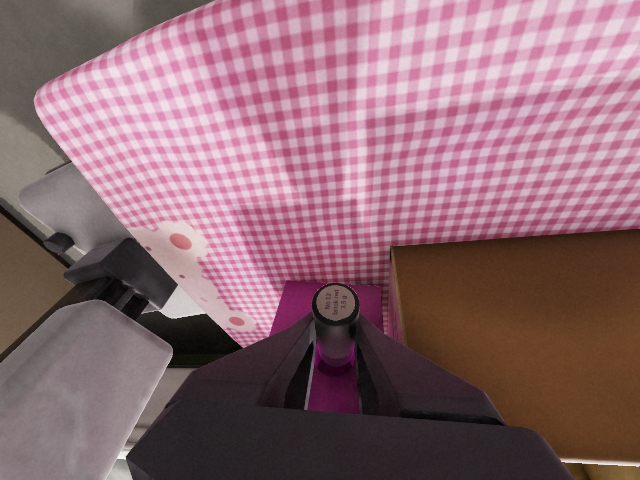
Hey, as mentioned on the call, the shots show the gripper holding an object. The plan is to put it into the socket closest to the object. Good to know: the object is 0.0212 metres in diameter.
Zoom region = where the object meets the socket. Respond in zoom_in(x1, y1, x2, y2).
zoom_in(250, 250, 420, 420)
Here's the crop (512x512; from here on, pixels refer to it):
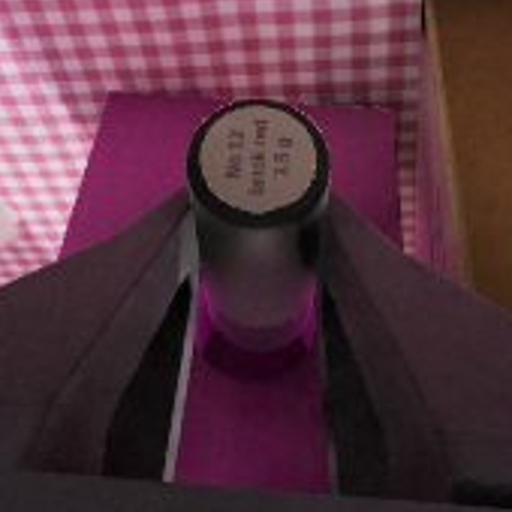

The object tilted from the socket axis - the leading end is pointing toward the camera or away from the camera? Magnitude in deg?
away, 6 degrees

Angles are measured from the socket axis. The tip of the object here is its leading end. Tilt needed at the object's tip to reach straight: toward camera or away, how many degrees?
Toward, 6°
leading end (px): (259, 293)
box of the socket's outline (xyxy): [190, 254, 316, 381]

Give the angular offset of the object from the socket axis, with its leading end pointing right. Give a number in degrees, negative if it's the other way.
-1
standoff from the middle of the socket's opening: 9.1 mm
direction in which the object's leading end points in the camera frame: [0.05, 0.69, 0.72]
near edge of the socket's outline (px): (255, 381)

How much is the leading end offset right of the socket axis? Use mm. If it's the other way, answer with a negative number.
+1.6

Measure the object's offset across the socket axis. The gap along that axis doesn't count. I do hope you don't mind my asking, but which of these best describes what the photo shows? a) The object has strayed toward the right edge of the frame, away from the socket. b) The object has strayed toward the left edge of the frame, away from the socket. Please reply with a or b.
a
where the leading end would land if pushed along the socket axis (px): (260, 314)
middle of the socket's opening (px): (252, 313)
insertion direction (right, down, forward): [0.06, 0.77, 0.64]
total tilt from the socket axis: 6 degrees
